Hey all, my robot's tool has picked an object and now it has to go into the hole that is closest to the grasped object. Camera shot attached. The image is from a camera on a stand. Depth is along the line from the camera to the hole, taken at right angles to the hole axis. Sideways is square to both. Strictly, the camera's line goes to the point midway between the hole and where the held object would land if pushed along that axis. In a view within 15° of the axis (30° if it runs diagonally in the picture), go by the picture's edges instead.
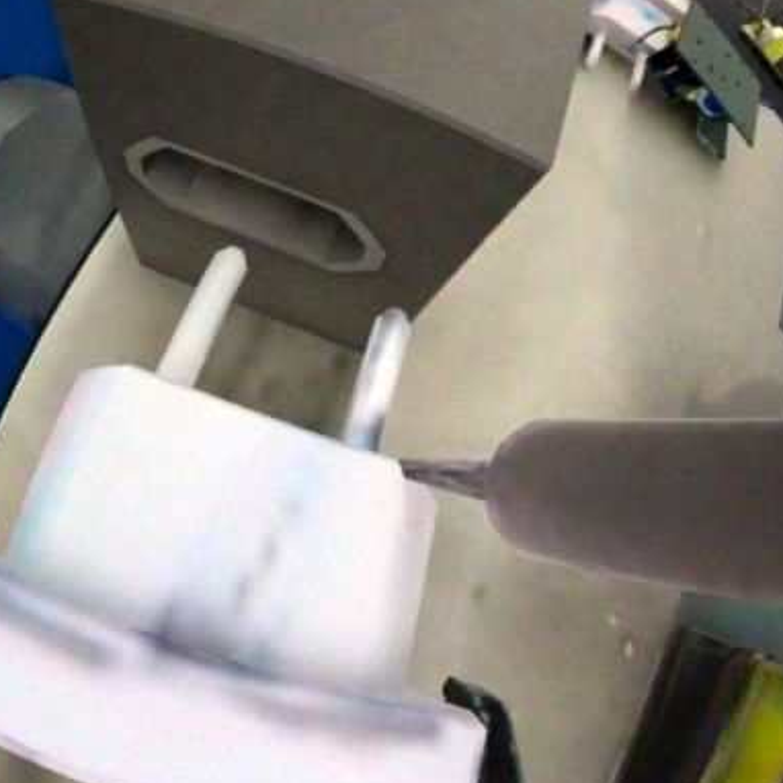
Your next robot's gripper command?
Tilt the object's tail end 12° farther from the camera, pivoting on its leading end. Shift the object 12 mm left and 18 mm farther from the camera. Then push it straight in.
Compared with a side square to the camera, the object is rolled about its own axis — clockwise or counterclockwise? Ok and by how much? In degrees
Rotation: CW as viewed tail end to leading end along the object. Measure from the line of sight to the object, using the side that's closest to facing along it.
Counterclockwise, 2°
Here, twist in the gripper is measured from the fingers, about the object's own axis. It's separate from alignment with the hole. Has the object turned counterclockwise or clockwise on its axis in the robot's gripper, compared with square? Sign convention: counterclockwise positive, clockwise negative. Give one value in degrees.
2
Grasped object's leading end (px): (315, 282)
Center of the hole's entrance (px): (248, 208)
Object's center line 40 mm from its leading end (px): (191, 667)
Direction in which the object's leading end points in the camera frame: [0.16, -0.85, 0.51]
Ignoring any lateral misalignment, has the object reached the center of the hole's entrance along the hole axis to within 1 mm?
No
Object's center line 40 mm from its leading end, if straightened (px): (189, 648)
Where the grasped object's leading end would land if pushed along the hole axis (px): (359, 186)
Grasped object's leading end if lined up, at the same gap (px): (207, 289)
